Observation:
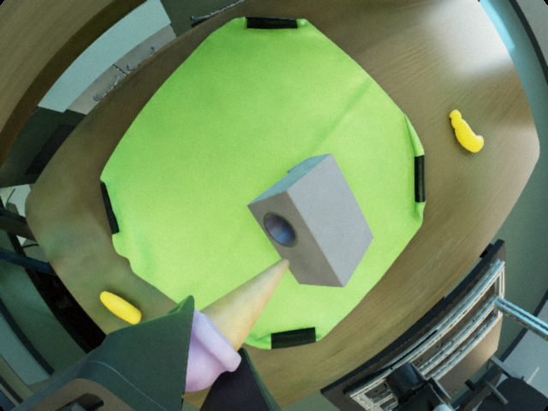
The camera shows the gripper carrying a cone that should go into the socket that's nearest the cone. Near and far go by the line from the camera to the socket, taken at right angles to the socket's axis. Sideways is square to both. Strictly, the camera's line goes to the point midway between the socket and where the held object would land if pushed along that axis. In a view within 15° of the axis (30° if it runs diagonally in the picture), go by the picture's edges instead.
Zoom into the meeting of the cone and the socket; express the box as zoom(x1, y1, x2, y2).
zoom(170, 180, 360, 370)
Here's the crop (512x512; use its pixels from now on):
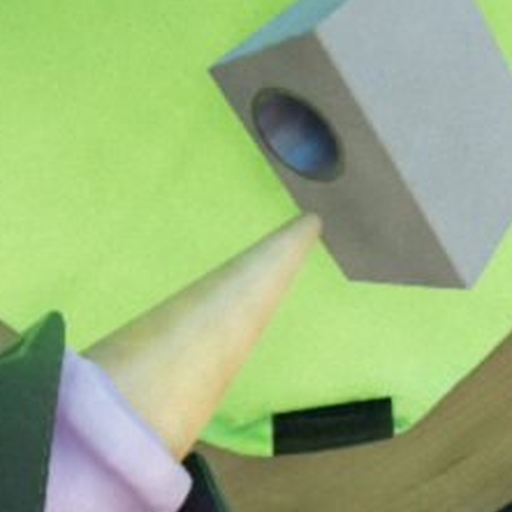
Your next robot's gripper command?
Swing the cone's back end 5.5 deg to the near side, pivoting on its leading end. Move the cone 15.1 mm left and 3.0 mm to the near side. Then push it straight in.
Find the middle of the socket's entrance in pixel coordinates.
(296, 136)
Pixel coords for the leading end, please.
(316, 215)
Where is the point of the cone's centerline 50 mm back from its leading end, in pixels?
(148, 386)
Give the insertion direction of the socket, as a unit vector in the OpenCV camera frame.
[0.62, -0.52, 0.59]
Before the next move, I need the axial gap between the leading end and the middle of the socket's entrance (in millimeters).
9.2 mm
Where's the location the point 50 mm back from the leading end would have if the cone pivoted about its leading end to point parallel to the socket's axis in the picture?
(151, 386)
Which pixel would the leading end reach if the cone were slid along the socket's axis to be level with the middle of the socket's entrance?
(341, 188)
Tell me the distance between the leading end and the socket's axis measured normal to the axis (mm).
15.4 mm
